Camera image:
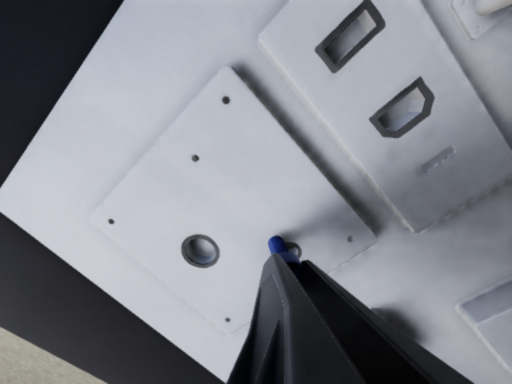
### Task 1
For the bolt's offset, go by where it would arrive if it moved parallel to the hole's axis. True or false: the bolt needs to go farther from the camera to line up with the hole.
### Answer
True
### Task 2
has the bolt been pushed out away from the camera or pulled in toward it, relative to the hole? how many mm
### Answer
pulled in toward the camera, 8 mm
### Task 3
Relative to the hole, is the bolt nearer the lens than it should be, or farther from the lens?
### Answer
Nearer
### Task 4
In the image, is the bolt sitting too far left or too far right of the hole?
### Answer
Left
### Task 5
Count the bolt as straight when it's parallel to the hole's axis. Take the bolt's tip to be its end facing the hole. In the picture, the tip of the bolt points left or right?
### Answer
left
